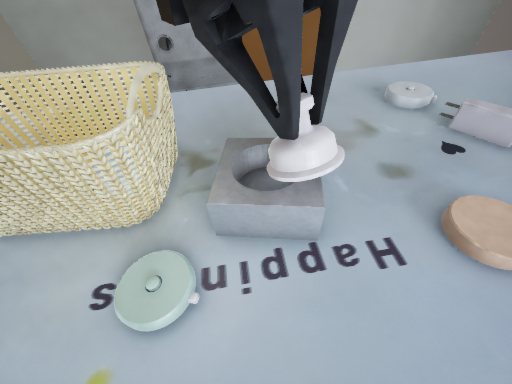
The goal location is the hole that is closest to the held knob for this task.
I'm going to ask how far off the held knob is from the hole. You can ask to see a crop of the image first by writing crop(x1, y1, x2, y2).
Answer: crop(230, 40, 470, 280)
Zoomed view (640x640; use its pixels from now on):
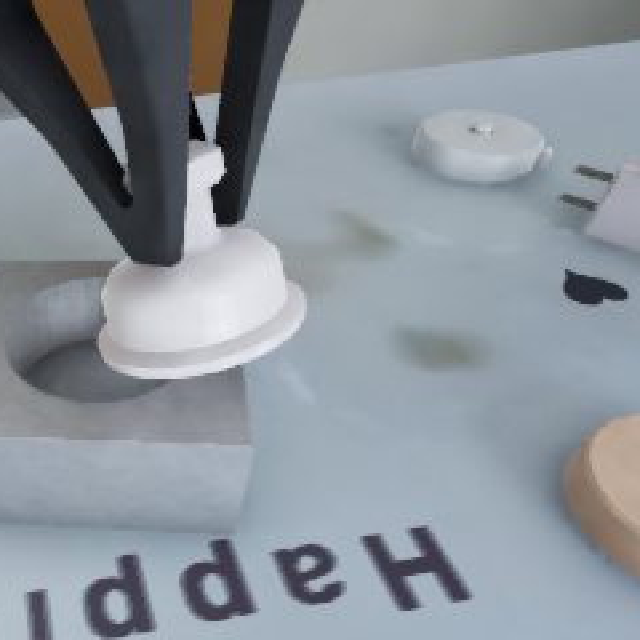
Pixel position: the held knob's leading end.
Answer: (198, 326)
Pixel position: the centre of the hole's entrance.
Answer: (98, 333)
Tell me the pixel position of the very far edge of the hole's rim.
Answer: (105, 277)
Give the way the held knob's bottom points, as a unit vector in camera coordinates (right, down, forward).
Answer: [0.29, 0.84, 0.47]
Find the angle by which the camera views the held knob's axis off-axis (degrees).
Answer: 65.9 degrees
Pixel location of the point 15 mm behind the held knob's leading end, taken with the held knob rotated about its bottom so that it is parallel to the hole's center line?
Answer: (204, 278)
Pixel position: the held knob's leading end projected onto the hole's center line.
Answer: (97, 292)
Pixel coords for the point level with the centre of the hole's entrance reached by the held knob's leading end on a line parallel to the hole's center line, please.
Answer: (193, 369)
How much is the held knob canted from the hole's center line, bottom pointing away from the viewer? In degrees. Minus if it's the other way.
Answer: -15.5
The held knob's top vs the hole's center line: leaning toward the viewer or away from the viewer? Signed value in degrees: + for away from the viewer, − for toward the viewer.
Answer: +15.5
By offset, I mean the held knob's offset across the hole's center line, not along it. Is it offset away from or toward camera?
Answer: Toward
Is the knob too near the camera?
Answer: Yes
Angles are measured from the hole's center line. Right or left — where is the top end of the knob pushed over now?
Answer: It is pushed over to the left.
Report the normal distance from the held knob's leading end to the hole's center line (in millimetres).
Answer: 31 mm
